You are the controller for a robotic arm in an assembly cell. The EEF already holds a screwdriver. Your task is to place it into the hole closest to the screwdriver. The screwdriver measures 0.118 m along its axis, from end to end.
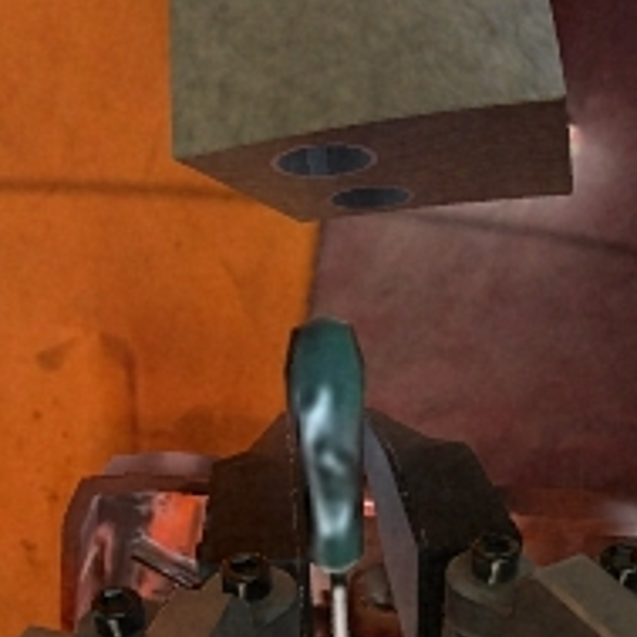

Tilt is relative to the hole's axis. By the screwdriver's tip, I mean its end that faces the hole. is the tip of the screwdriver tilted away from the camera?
no
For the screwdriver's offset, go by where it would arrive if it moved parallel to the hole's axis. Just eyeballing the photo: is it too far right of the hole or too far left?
It's too far left.
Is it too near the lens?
No
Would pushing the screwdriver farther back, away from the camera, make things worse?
Yes
